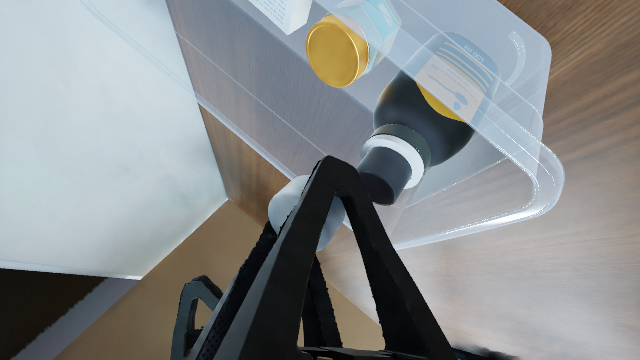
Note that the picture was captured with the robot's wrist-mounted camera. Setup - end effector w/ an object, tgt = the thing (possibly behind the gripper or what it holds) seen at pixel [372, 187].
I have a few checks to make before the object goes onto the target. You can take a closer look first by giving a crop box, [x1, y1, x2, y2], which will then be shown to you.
[250, 90, 450, 290]
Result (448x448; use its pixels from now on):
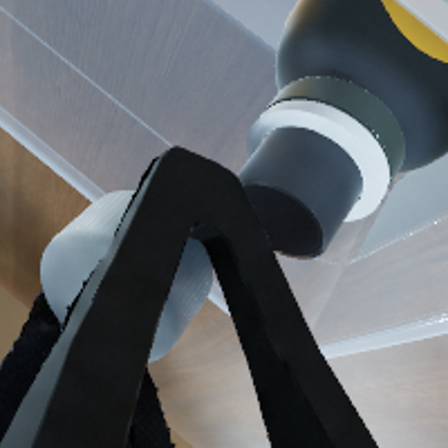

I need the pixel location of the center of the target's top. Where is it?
[274, 219]

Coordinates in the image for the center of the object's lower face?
[145, 255]

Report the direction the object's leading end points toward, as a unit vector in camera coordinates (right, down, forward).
[0.46, -0.46, 0.76]

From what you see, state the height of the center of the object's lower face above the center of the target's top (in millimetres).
17 mm

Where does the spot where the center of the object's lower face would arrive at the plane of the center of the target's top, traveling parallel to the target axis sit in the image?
[192, 199]

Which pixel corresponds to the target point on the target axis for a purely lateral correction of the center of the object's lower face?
[227, 285]

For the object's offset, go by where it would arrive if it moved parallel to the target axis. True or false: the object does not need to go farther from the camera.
True

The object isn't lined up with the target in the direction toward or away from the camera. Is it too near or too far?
Too far

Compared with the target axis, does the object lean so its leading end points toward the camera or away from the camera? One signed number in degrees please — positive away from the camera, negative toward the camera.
23.2

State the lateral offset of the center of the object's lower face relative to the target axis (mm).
21 mm
